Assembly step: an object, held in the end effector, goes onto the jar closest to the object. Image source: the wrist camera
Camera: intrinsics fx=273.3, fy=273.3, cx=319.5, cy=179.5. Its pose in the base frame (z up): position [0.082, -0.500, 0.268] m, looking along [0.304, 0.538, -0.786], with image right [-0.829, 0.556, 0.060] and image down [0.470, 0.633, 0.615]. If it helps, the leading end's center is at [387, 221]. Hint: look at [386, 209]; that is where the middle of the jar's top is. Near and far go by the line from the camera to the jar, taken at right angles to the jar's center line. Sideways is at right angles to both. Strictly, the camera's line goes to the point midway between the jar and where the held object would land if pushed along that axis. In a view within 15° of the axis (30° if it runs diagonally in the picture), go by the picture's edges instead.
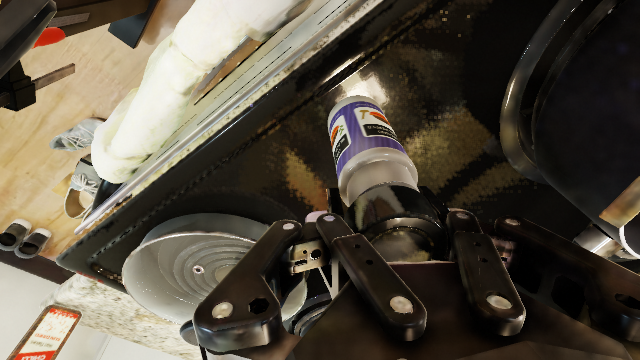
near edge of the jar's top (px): [377, 183]
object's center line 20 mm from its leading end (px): [397, 251]
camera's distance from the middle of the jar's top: 15.4 cm
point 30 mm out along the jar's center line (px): [403, 255]
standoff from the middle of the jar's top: 10.1 mm
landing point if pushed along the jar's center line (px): [382, 207]
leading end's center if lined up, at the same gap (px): [391, 223]
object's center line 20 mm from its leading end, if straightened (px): [398, 254]
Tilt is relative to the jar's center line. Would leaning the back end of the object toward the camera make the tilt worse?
Yes
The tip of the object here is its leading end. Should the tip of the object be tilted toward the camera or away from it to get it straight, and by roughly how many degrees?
Toward the camera, 6°
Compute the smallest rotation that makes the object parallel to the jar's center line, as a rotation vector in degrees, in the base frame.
[-6, 1, 0]
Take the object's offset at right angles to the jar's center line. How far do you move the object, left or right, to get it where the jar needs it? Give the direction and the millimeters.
1.8 mm right
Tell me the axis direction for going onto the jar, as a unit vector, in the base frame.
[0.00, 0.00, -1.00]
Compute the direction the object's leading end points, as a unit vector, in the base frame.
[0.02, 0.11, -0.99]
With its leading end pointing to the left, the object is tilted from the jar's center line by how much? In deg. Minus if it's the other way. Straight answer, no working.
0
